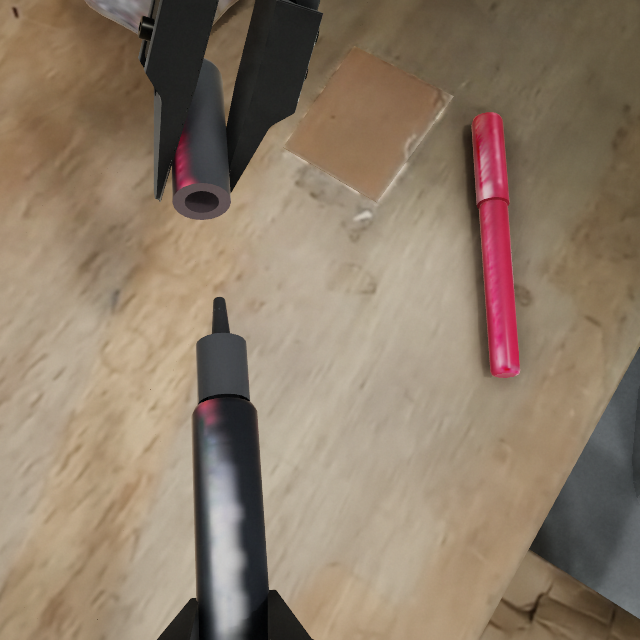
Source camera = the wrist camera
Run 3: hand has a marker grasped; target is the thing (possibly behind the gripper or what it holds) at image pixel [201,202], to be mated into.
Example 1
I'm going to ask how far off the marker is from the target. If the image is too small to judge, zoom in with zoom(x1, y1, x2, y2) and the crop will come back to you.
zoom(80, 140, 450, 510)
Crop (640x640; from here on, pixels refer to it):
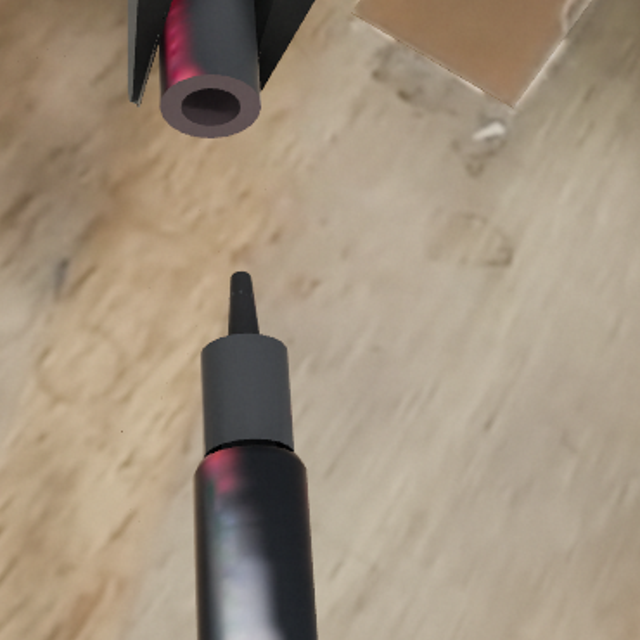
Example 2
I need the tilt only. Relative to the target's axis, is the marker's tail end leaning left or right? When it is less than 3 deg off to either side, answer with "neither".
neither
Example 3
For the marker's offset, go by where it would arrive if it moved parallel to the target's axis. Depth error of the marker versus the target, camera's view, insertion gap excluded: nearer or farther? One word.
nearer
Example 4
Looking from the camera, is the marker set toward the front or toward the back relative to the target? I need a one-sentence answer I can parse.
It is set toward the front.
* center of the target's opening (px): (210, 107)
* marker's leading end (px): (240, 275)
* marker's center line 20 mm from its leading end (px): (246, 405)
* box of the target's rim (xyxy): [181, 88, 240, 125]
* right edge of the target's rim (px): (240, 106)
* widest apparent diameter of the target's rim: 59 px
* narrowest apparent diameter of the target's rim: 37 px
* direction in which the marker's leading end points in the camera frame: [-0.11, -0.87, 0.48]
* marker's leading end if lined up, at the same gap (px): (218, 289)
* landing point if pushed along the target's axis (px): (230, 92)
